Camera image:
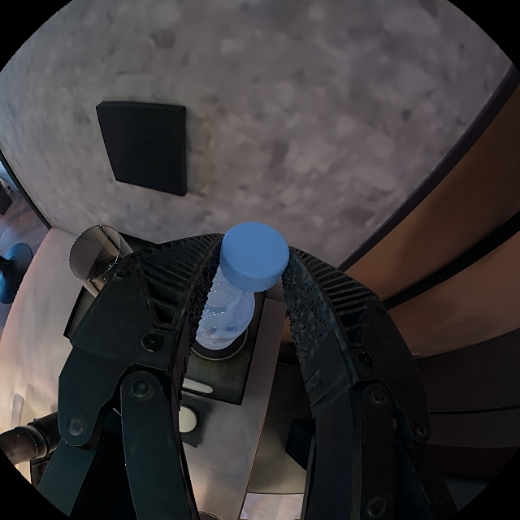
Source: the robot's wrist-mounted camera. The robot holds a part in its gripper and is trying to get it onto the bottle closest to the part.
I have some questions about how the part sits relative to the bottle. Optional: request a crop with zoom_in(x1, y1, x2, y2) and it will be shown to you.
zoom_in(160, 180, 310, 330)
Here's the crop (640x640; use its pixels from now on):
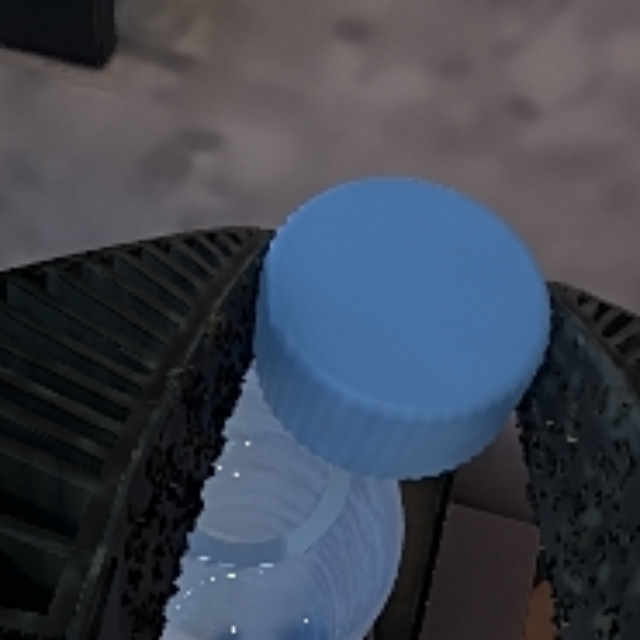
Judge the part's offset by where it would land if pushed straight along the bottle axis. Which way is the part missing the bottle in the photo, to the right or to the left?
It's missing it to the right.
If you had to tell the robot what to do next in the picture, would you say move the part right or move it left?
I'd say move it left.
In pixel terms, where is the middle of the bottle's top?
[247, 436]
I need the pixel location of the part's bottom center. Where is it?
[387, 356]
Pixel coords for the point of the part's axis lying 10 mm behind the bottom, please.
[404, 306]
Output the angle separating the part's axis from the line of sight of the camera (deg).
33.0 deg
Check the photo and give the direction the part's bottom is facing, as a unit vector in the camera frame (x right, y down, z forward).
[-0.21, 0.53, 0.82]
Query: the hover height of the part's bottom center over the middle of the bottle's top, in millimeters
30.1 mm
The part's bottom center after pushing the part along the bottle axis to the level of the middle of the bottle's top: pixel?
[352, 451]
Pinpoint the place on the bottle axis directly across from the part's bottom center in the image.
[257, 335]
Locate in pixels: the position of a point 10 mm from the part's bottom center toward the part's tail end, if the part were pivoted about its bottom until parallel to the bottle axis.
[404, 312]
